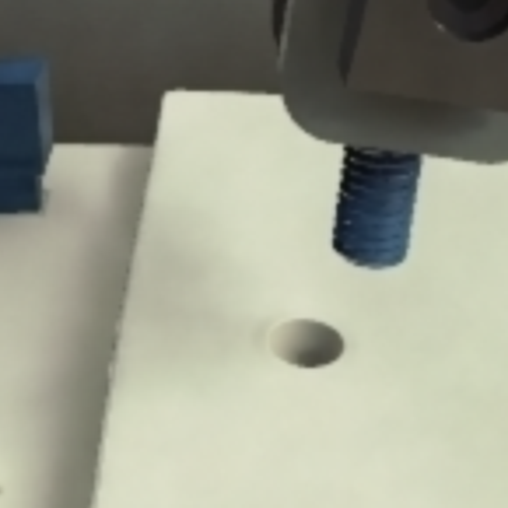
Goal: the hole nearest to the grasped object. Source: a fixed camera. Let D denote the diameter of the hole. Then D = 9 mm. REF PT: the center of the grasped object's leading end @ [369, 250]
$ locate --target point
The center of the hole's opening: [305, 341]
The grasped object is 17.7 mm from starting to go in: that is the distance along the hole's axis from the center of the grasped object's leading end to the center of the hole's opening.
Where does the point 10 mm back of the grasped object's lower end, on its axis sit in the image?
[382, 163]

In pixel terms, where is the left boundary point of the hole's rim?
[268, 336]

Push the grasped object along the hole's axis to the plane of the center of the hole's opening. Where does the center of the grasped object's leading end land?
[347, 378]

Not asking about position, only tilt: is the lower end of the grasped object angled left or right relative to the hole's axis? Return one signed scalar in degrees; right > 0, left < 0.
0

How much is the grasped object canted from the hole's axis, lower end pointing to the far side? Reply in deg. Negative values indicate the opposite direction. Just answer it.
-1

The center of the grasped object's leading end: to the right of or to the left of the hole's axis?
Right

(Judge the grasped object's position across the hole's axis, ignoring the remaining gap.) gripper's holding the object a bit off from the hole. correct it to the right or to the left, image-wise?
to the left

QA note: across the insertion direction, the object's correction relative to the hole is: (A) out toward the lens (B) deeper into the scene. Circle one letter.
B

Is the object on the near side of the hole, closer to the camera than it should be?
Yes
